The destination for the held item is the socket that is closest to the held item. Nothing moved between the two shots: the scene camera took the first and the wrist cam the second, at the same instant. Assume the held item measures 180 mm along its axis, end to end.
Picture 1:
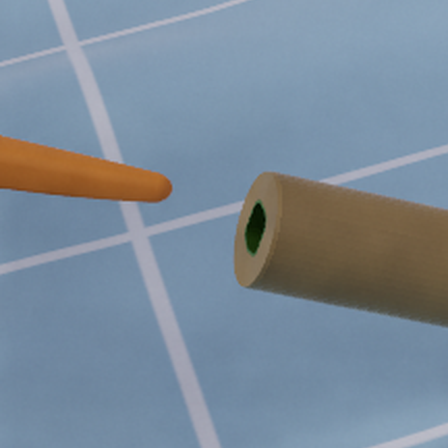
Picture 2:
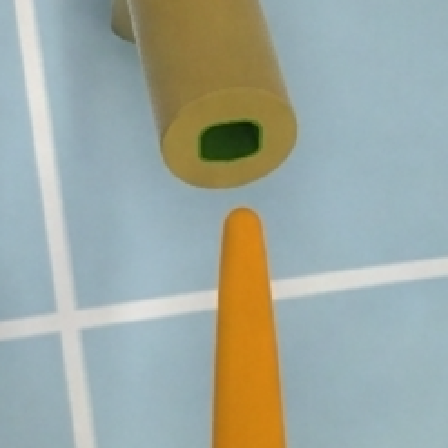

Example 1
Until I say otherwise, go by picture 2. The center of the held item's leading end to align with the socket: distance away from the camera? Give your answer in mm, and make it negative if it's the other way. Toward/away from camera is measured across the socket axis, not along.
2.7
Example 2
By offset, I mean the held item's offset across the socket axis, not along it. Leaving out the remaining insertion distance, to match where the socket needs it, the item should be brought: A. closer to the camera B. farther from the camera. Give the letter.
B
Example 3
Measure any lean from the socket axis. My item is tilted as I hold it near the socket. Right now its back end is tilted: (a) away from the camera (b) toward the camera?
a
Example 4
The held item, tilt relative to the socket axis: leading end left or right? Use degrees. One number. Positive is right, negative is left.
10.8
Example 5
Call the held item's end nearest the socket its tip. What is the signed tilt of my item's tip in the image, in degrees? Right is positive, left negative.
10.8°
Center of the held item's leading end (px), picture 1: (172, 190)
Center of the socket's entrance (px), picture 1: (255, 229)
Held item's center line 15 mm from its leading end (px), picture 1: (59, 170)
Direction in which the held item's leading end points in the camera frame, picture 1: [0.95, 0.18, 0.25]
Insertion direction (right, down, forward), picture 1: [0.88, 0.21, 0.43]
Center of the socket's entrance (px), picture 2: (230, 142)
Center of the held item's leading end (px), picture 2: (242, 209)
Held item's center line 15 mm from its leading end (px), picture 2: (245, 330)
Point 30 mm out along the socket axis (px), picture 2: (285, 353)
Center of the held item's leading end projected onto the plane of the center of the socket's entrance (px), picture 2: (221, 128)
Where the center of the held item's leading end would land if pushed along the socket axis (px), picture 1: (259, 209)
